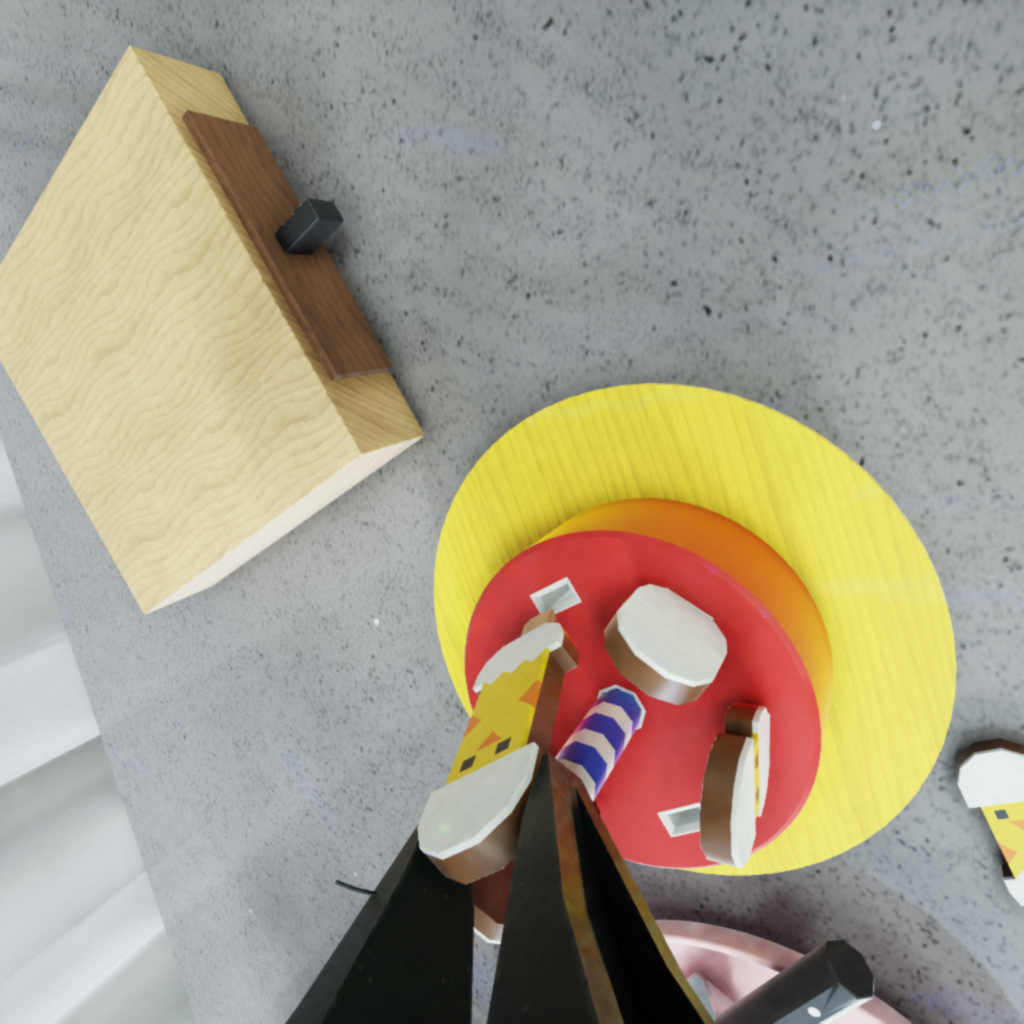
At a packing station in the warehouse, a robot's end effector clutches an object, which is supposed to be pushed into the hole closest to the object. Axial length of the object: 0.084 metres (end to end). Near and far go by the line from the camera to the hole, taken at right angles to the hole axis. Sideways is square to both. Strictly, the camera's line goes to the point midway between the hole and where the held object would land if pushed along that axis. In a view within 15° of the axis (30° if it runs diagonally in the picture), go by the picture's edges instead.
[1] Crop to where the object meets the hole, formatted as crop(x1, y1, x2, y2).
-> crop(460, 570, 600, 710)
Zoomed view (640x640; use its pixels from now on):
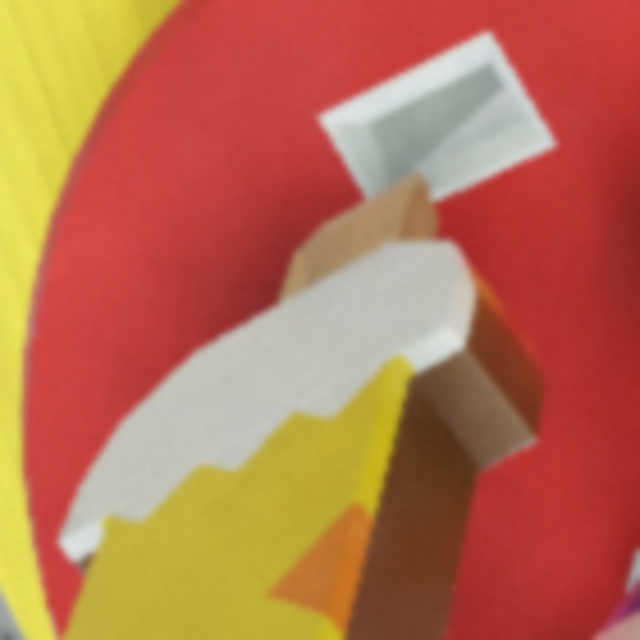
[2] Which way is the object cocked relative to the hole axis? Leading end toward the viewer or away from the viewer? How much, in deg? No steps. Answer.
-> 8° away
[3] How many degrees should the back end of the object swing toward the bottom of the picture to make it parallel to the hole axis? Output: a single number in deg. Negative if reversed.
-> -16
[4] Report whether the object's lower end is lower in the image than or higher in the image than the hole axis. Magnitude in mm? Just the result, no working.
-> 1.0 mm lower
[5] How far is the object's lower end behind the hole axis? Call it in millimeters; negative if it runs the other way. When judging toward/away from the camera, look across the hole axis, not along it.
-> 2.5
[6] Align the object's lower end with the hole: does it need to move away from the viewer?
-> no
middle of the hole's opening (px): (435, 130)
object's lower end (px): (375, 206)
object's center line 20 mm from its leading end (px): (322, 387)
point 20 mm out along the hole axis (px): (288, 259)
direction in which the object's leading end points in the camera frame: [0.18, -0.36, 0.91]
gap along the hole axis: 6.6 mm
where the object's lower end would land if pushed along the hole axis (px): (421, 165)
